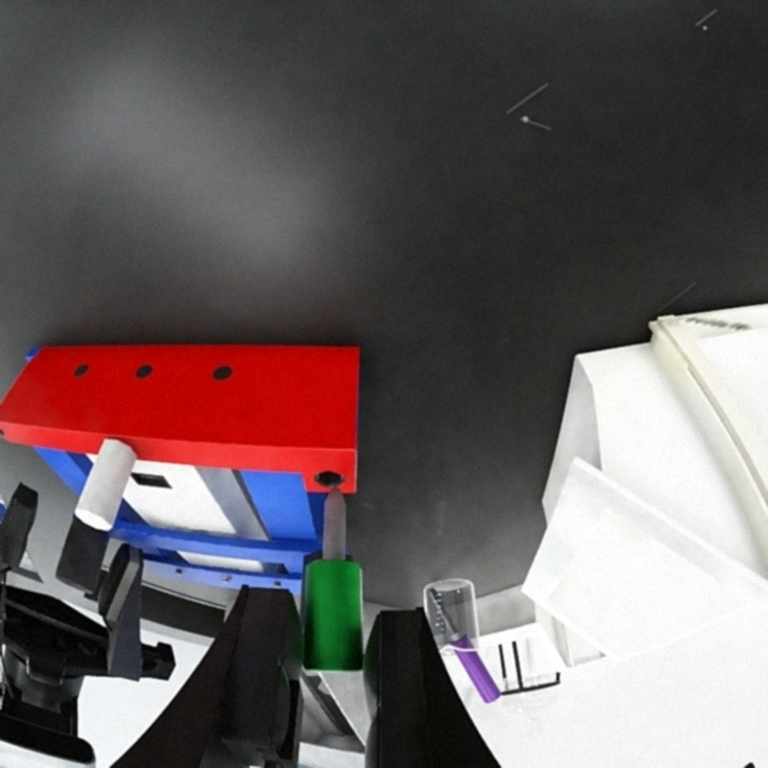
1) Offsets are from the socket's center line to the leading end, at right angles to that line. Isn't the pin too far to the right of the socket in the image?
Yes
